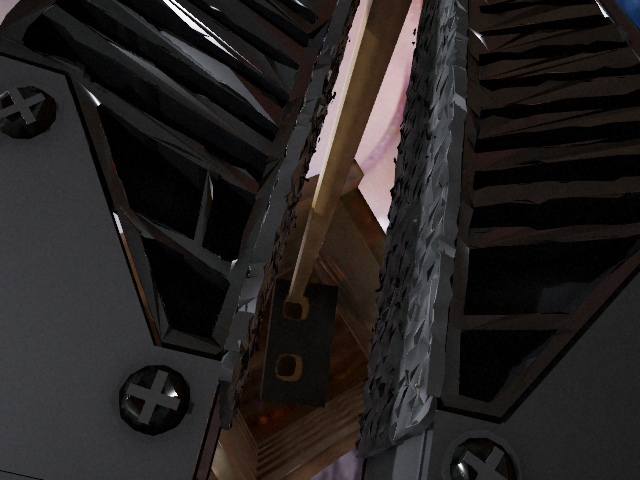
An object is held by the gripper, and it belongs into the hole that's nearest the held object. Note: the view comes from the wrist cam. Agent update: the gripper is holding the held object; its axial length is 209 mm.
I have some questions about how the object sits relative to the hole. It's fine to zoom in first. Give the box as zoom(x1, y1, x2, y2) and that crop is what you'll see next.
zoom(240, 250, 340, 350)
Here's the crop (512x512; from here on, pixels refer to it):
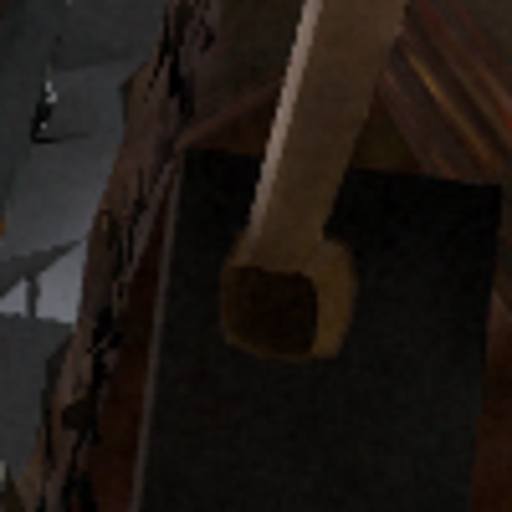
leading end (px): [280, 242]
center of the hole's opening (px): [287, 292]
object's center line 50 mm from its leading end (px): [343, 42]
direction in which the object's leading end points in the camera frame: [-0.11, 0.32, 0.94]
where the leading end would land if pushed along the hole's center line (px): [278, 245]
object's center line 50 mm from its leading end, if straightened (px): [326, 180]
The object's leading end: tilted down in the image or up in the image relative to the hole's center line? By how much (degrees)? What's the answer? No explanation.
down, 9.7 deg
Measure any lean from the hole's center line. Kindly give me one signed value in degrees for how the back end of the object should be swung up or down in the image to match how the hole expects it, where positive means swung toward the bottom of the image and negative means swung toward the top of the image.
+9.7°
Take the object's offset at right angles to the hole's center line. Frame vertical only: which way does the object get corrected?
Toward the bottom
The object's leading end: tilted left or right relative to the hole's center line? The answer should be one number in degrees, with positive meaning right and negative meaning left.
-1.3
